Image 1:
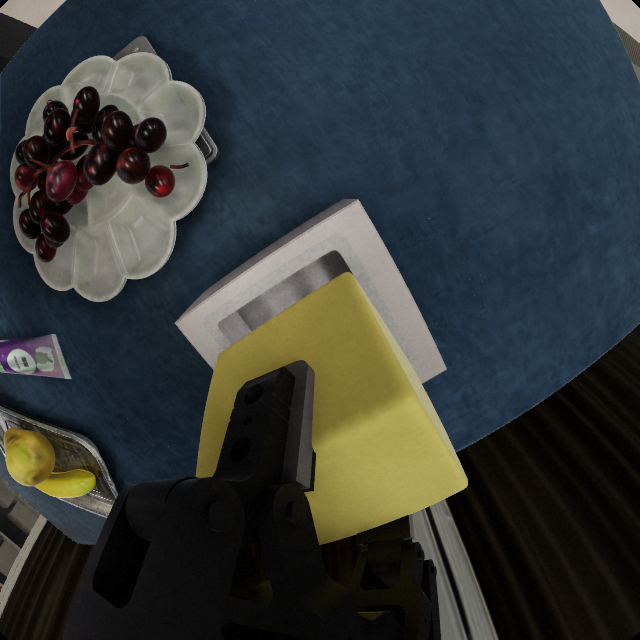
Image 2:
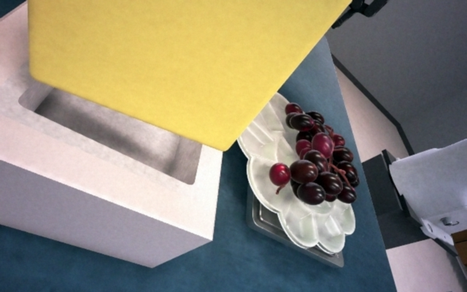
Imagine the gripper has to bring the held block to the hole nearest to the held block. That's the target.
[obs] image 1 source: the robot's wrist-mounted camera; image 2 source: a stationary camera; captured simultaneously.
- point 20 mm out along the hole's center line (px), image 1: (313, 363)
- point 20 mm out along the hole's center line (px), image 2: (163, 69)
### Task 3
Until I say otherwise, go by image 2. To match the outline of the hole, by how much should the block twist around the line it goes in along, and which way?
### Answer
Clockwise, 2°.
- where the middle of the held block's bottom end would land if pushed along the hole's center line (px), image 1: (319, 343)
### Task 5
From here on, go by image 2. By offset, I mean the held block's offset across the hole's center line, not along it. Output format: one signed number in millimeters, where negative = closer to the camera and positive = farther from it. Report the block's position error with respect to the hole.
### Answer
-3.4
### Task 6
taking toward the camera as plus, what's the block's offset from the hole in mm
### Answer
+3.4 mm
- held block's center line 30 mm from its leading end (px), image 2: (185, 7)
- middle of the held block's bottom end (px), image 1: (321, 364)
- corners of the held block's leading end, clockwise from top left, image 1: (216, 353), (347, 267), (414, 371), (304, 429)
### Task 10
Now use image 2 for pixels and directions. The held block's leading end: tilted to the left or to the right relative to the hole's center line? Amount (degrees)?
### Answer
right, 10°
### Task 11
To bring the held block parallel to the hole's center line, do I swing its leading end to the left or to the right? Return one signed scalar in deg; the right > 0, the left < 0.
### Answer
-10
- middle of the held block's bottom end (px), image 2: (159, 68)
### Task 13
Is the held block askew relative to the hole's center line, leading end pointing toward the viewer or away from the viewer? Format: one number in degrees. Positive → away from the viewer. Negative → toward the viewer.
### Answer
0
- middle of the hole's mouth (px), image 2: (143, 95)
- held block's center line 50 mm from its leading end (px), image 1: (338, 453)
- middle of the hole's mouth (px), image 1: (312, 344)
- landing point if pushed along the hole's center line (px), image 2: (138, 97)
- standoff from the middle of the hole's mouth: 21.7 mm
